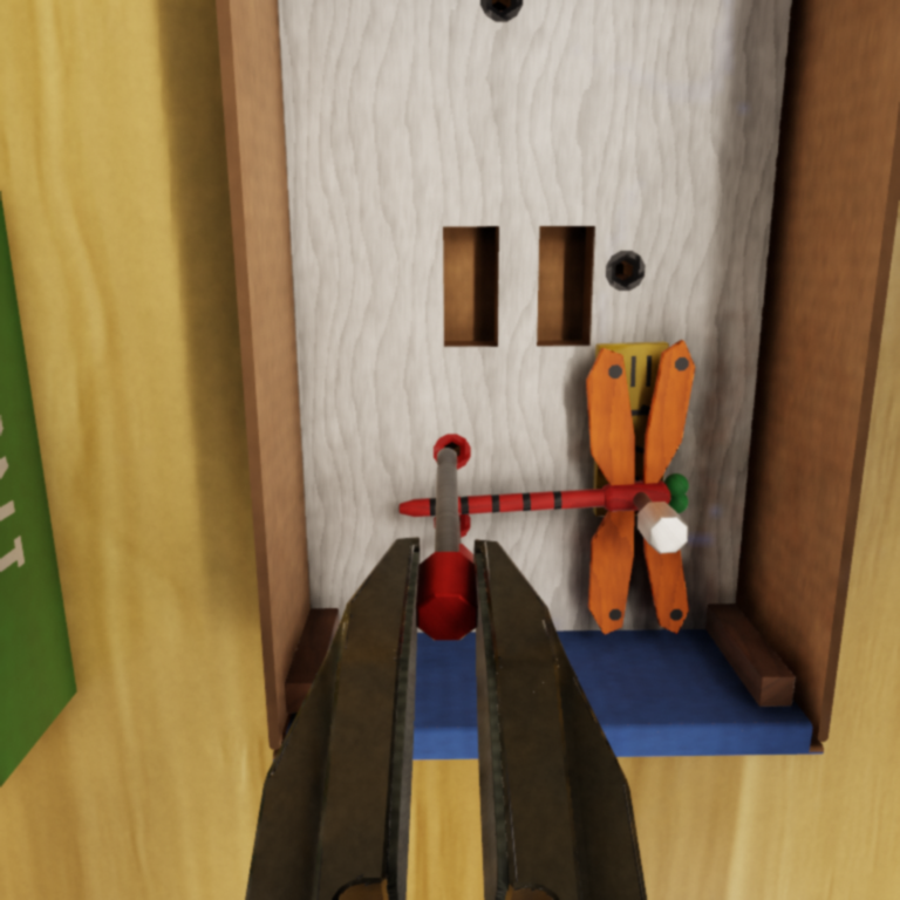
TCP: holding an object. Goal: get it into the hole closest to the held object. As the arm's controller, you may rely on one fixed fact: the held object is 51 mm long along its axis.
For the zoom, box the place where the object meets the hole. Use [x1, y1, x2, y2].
[310, 290, 570, 550]
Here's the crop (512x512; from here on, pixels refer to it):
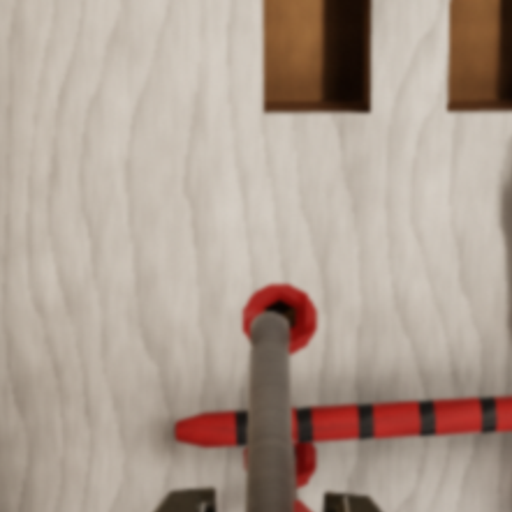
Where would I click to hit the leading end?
(269, 317)
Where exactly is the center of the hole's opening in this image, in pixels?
(279, 320)
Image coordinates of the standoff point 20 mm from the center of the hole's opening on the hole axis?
(282, 361)
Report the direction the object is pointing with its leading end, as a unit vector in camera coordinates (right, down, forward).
[0.00, -0.48, 0.88]
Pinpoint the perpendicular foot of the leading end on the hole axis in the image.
(288, 444)
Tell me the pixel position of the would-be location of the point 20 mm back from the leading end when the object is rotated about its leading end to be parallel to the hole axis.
(272, 373)
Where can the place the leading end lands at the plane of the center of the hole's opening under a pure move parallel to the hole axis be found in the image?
(265, 220)
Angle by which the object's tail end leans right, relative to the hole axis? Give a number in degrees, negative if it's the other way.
-1
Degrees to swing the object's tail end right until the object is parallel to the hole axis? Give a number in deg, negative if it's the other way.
1
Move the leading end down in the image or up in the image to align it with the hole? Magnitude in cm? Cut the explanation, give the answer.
down, 1.38 cm
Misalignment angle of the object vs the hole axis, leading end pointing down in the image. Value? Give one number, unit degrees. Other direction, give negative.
-14
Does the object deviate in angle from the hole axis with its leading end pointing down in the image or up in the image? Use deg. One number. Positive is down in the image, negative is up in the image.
-14
